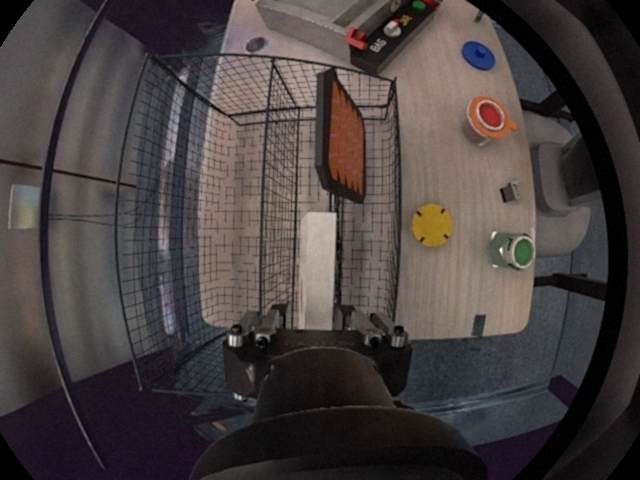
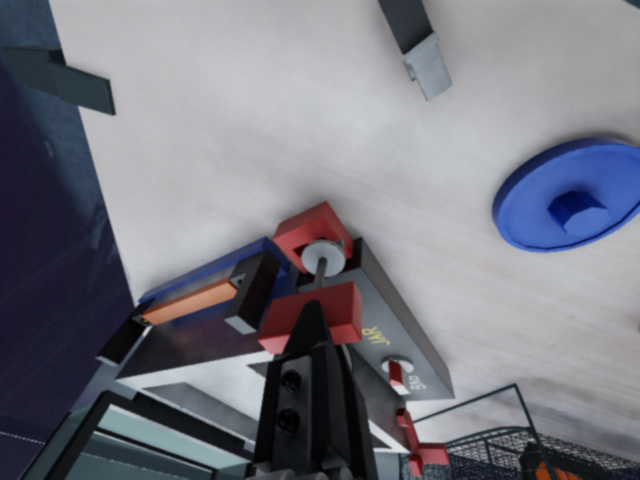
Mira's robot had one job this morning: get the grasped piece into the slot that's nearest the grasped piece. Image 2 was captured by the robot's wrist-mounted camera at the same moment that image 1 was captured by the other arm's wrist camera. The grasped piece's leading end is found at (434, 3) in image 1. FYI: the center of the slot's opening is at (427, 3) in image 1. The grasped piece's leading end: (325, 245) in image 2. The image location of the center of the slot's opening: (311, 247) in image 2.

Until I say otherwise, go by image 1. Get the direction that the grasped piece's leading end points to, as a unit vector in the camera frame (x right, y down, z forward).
[0.06, 0.01, 1.00]

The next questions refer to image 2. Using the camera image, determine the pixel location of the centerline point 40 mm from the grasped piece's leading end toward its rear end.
(316, 291)

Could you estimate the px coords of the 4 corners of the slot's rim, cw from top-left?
(292, 249), (324, 236), (330, 244), (298, 256)

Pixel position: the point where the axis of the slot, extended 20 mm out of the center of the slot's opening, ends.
(305, 268)

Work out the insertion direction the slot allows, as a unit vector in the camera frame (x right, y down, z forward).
[0.15, -0.64, 0.75]

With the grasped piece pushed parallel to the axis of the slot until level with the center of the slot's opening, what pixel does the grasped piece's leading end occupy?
(327, 237)

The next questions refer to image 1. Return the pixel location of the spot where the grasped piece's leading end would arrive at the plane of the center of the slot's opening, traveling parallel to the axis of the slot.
(434, 5)

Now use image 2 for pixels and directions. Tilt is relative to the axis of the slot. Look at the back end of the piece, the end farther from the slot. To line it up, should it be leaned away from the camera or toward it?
Away

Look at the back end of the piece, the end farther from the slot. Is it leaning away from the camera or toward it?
Toward it

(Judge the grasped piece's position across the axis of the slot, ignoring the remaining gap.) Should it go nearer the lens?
No

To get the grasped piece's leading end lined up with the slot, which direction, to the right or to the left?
Left

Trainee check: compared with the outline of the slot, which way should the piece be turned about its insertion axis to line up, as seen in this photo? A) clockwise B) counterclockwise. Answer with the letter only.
B

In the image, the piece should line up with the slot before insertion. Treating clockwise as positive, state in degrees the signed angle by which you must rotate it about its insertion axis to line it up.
-7°
